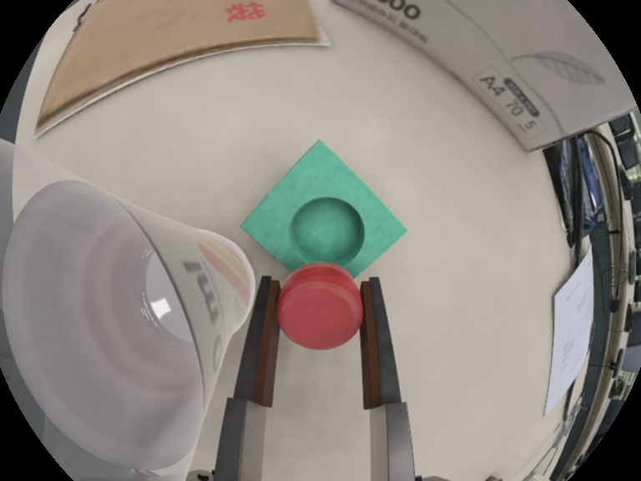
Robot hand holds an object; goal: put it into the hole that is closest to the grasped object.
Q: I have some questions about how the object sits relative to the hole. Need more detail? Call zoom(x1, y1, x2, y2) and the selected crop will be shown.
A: zoom(220, 110, 480, 370)
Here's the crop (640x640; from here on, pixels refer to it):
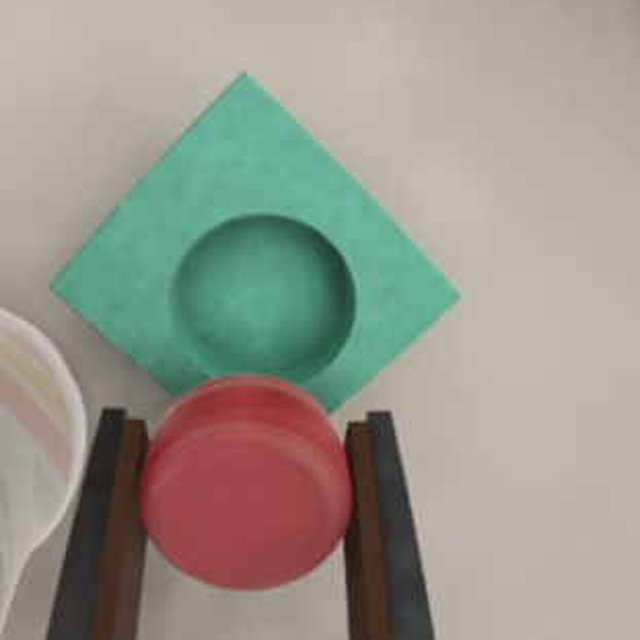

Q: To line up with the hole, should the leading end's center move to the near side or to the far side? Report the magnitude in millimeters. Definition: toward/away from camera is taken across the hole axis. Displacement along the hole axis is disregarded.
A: 22 mm to the near side

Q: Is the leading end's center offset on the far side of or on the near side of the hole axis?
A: far side

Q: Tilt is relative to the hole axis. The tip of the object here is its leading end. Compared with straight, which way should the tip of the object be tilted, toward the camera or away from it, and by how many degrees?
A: Toward the camera, 5°

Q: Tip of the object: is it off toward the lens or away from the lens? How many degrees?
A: Away from the lens, 5°
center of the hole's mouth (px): (262, 307)
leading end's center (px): (246, 459)
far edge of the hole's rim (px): (261, 392)
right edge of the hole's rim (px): (356, 308)
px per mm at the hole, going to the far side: 5.4
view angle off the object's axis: 29°
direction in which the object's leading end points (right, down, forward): [0.02, -0.26, 0.97]
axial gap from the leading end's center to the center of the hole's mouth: 14 mm
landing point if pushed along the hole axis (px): (248, 418)
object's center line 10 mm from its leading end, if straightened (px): (245, 494)
